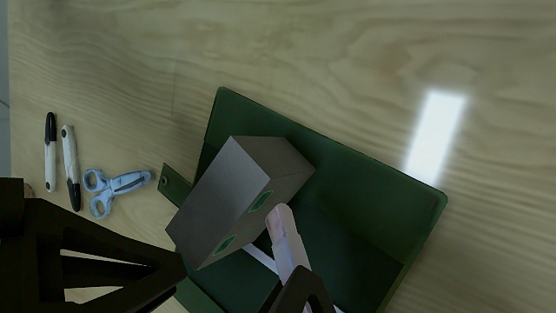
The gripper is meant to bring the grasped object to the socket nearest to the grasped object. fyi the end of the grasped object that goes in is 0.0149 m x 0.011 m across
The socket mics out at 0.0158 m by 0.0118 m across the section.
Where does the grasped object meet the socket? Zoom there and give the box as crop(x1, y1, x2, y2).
crop(240, 160, 370, 290)
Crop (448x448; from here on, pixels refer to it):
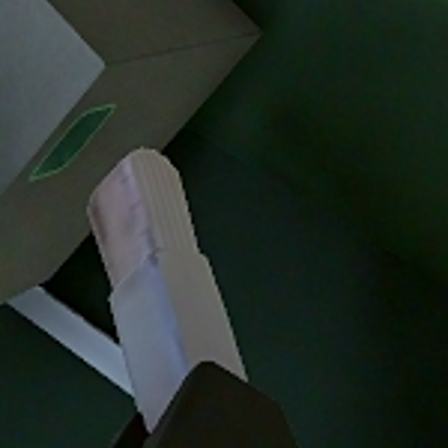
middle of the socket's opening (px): (73, 142)
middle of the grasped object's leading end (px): (126, 172)
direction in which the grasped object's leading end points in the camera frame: [-0.24, -0.71, 0.66]
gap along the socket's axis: 10.0 mm
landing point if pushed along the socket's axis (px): (88, 129)
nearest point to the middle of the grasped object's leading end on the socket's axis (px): (111, 185)
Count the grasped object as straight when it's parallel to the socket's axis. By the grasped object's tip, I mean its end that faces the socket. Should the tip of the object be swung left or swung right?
It should be swung left.
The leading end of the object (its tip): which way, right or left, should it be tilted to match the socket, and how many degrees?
Left, 21.8°
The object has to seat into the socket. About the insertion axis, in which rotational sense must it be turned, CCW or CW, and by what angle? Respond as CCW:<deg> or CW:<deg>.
CW:9.1
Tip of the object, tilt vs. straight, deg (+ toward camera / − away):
-22.6°
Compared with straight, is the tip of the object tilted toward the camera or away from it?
The tip is tilted 22.6° away from the camera.
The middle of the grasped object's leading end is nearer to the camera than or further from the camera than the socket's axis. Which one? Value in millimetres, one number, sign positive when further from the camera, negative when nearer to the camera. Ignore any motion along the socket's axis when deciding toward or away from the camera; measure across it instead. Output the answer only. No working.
0.7
